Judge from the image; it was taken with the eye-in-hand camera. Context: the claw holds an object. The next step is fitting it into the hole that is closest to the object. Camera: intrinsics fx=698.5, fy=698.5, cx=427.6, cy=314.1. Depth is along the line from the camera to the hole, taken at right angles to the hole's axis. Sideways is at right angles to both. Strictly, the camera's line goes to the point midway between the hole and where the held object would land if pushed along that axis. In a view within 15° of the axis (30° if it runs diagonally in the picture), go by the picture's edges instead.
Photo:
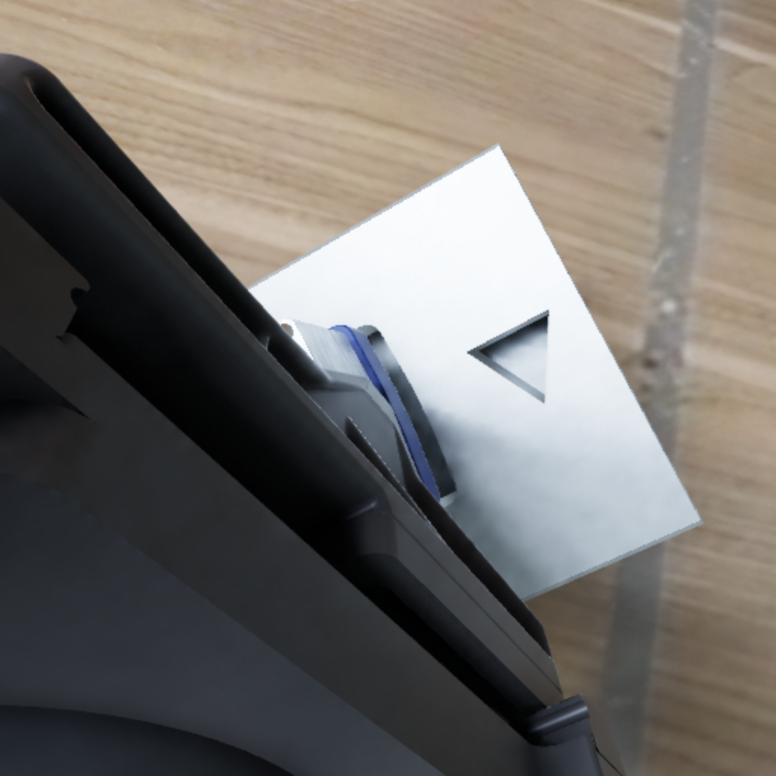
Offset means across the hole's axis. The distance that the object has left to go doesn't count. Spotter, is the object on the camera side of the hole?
No

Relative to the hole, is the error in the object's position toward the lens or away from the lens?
Away from the lens

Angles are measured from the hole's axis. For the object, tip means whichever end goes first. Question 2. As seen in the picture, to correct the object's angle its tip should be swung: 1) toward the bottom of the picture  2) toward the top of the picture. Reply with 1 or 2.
2
